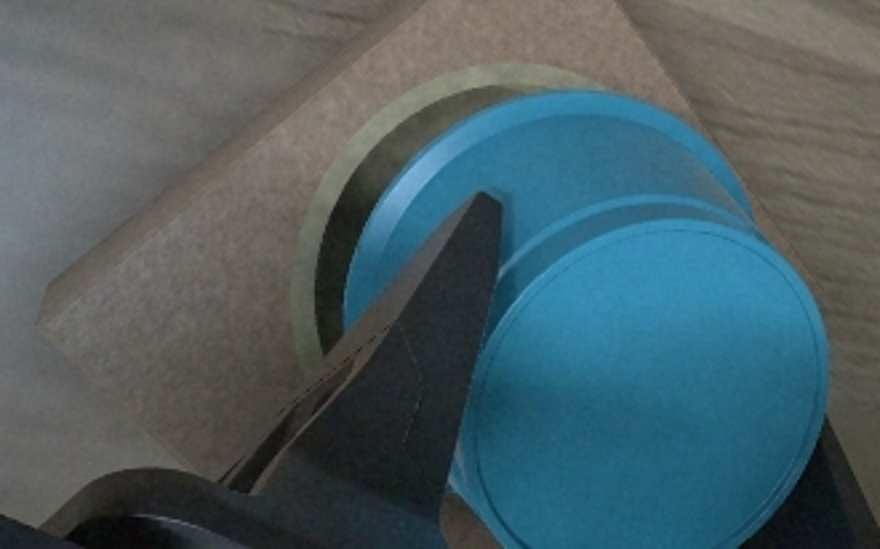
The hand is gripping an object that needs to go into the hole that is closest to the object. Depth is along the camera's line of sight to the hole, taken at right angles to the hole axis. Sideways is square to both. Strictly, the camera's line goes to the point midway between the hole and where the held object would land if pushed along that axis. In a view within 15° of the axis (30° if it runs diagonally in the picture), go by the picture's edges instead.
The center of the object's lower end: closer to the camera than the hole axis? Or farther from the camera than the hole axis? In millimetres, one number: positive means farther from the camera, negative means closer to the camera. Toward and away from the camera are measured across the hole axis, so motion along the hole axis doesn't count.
-1
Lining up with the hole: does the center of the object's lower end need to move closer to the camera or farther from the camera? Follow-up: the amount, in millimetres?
1 mm farther
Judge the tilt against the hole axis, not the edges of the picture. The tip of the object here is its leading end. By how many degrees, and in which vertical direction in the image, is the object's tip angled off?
11° up
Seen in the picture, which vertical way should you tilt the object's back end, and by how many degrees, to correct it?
Up, 11°
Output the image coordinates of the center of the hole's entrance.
(515, 281)
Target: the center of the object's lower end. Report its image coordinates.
(563, 301)
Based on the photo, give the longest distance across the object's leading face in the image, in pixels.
436
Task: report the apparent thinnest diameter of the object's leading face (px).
385
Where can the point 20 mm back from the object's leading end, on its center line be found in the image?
(602, 346)
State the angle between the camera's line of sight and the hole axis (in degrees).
23
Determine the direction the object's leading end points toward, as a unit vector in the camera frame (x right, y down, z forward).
[-0.33, -0.19, 0.92]
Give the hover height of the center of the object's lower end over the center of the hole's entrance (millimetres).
26
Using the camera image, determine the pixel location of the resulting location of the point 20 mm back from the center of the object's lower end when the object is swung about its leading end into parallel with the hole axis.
(613, 324)
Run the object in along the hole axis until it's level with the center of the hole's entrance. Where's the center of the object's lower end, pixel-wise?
(510, 276)
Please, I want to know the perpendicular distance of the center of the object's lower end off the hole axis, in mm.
1
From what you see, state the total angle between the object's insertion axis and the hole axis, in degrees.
11
